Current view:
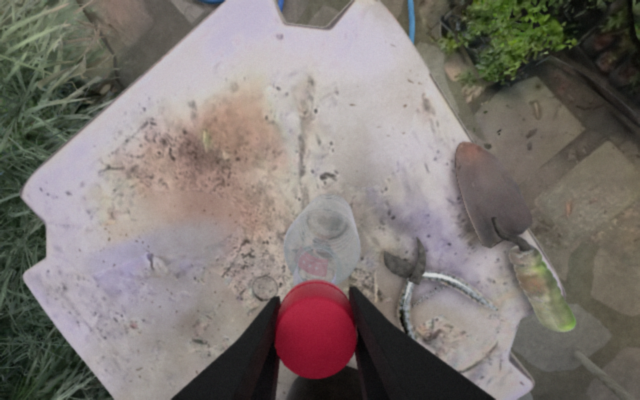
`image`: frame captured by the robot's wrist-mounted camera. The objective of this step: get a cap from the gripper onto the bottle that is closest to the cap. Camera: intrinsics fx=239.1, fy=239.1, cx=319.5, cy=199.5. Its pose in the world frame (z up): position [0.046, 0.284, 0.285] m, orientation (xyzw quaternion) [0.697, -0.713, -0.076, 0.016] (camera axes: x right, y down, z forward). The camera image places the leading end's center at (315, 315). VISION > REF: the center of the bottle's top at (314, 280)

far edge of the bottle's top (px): (310, 299)
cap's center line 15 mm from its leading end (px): (315, 335)
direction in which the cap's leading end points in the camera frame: [-0.02, -0.02, 1.00]
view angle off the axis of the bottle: 27°
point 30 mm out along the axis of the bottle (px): (306, 310)
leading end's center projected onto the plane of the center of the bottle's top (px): (321, 279)
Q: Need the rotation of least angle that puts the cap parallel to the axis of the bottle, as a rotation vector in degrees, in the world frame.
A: [-6, -6, 0]
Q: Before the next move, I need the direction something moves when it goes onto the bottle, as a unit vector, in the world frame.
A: [0.00, 0.00, -1.00]
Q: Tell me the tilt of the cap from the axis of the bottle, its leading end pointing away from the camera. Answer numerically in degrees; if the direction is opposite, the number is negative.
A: 7
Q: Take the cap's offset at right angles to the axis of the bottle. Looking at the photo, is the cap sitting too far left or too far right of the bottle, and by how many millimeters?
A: Too far right, 4 mm
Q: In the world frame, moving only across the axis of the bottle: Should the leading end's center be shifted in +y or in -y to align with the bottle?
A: +y
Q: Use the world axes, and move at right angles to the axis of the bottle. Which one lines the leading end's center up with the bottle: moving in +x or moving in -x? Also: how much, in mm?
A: 0 mm
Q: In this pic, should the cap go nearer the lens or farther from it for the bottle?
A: Farther
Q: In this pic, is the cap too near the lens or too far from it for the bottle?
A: Too near
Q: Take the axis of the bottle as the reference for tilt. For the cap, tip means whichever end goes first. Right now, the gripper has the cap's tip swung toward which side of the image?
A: Left
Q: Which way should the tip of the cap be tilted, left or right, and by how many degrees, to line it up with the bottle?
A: Right, 5 degrees
